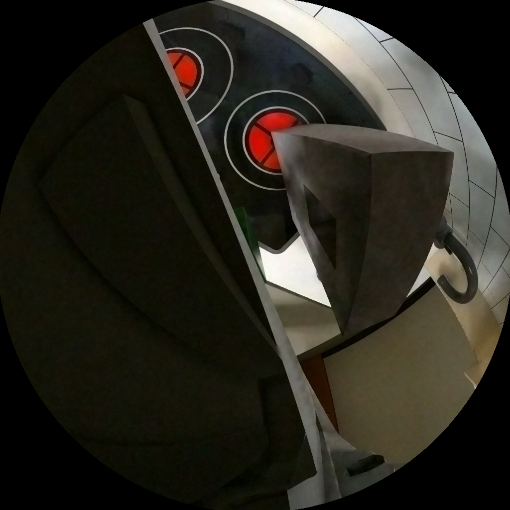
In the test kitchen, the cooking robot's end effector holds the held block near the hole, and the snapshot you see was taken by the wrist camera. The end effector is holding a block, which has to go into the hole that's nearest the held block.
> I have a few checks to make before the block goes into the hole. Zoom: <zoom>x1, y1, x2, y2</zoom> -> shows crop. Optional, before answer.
<zoom>210, 160, 370, 320</zoom>
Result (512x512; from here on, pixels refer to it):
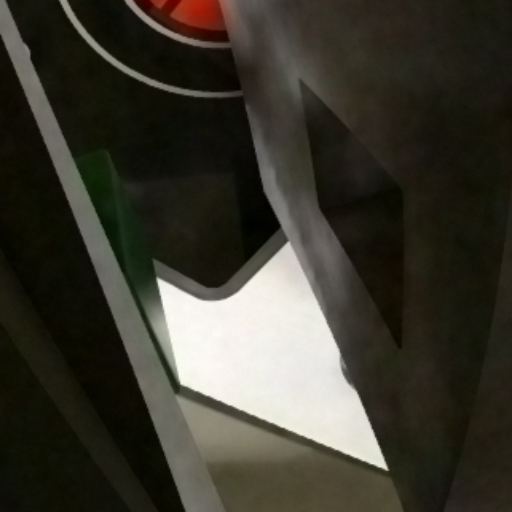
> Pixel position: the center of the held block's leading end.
(141,259)
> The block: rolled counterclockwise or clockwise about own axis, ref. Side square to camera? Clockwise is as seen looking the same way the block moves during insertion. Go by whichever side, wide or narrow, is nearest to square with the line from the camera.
Clockwise
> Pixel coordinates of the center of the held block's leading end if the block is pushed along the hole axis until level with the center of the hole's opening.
(337,204)
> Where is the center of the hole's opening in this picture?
(349,200)
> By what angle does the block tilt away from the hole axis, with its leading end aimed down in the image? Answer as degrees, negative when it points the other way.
-3
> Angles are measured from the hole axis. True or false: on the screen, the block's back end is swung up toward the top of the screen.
False
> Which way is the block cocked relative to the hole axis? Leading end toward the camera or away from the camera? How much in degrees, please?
1° away
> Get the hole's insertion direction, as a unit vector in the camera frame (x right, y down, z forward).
[0.95, -0.27, -0.13]
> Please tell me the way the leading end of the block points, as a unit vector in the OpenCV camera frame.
[0.94, -0.32, -0.12]
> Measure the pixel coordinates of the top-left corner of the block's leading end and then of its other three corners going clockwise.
(105,144), (152,254), (184,395), (124,268)
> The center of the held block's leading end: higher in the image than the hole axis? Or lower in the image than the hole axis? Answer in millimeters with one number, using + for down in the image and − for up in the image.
0.1
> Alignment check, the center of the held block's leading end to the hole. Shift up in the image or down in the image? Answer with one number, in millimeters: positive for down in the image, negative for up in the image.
-0.1
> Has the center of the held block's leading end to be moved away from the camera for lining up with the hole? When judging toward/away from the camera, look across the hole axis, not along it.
No
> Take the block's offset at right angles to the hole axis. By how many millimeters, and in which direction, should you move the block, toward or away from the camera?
7.9 mm toward the camera
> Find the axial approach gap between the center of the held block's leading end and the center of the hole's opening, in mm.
33.2
